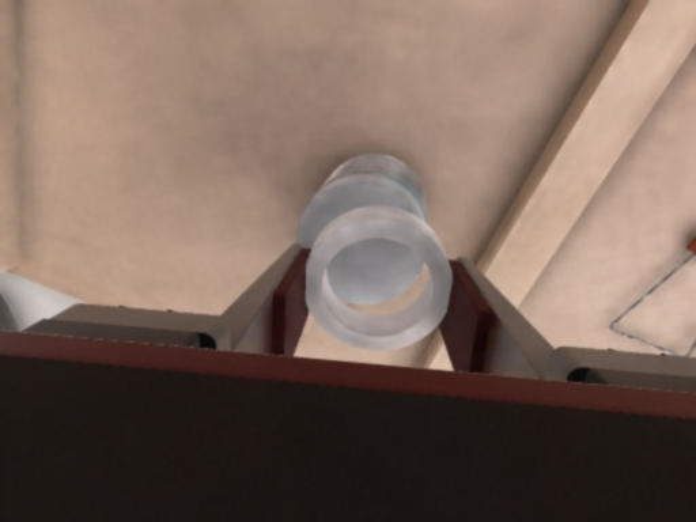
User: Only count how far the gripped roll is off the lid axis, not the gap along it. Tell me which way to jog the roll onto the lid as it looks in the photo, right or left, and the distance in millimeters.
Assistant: Left, 7.9 millimeters

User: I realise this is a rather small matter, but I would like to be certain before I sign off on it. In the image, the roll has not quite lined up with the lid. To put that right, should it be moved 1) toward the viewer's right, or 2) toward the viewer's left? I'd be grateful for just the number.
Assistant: 2

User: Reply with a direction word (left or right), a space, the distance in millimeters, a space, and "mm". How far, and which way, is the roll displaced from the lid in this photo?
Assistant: right 7.9 mm

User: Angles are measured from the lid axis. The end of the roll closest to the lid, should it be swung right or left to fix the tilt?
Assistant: It should be swung right.

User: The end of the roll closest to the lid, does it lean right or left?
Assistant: It leans left.
